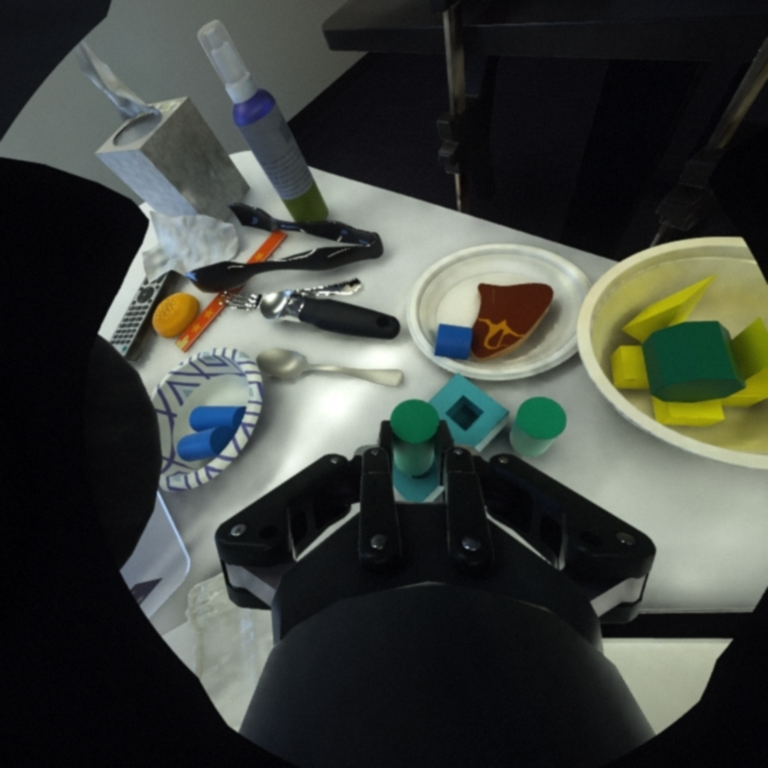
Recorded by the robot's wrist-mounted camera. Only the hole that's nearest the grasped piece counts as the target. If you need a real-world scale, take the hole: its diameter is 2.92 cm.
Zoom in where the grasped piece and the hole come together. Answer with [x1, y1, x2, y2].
[360, 400, 480, 520]
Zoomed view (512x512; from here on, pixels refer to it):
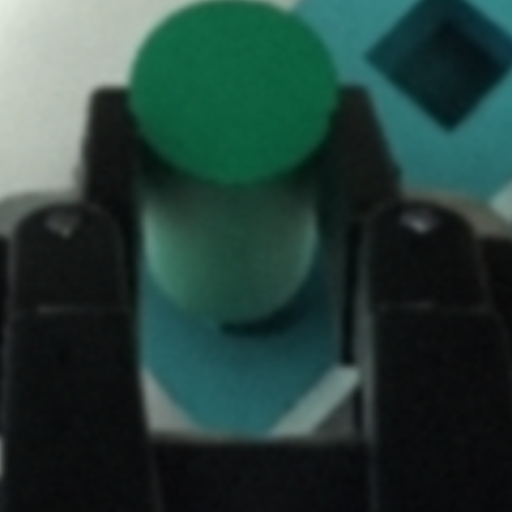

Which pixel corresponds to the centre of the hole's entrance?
(252, 250)

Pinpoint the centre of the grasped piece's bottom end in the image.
(228, 241)

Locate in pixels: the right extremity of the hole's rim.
(335, 246)

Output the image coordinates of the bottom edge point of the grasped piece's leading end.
(231, 324)

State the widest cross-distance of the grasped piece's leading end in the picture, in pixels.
166

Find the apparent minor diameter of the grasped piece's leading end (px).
157

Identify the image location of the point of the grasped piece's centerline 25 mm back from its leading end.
(230, 183)

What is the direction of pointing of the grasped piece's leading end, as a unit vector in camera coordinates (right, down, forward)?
[0.07, 0.56, 0.83]

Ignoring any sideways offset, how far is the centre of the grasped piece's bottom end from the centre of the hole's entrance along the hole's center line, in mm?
Hard to tell when looking along the axis: about 0 to 15 mm. A look from the side would settle it.

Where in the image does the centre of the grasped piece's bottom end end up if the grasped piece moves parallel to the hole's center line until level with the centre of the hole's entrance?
(235, 249)

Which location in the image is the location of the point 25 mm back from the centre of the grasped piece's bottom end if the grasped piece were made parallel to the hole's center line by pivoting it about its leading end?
(196, 211)

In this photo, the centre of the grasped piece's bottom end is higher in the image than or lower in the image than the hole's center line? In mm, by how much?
0.4 mm higher

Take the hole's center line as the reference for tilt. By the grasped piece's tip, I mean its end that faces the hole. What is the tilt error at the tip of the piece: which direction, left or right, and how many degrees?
Left, 12°

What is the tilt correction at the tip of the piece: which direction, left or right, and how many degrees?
Right, 12°

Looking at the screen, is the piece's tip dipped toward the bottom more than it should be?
Yes

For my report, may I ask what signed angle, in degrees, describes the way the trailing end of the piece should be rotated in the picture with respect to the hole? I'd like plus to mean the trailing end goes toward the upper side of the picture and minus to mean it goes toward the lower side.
-10°
